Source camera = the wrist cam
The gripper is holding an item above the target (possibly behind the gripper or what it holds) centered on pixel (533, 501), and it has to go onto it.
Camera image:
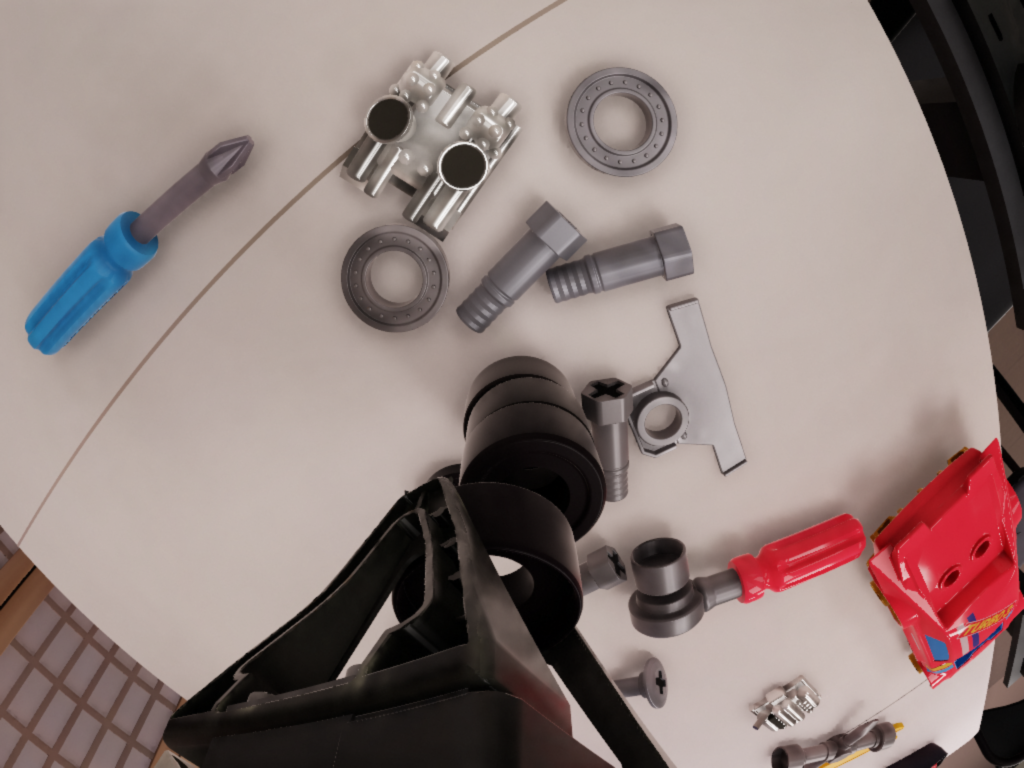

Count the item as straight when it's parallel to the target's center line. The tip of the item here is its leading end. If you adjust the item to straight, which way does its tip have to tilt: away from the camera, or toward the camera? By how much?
Away from the camera, 5 degrees
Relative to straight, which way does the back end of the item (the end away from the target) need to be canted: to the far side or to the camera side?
Camera side
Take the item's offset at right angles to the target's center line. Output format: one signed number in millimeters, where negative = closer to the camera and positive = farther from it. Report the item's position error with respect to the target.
-0.8
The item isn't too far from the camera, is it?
No, it isn't.
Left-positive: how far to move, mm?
-13.0 mm
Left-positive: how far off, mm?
13.0 mm
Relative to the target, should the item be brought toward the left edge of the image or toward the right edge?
It should be brought toward the right edge.
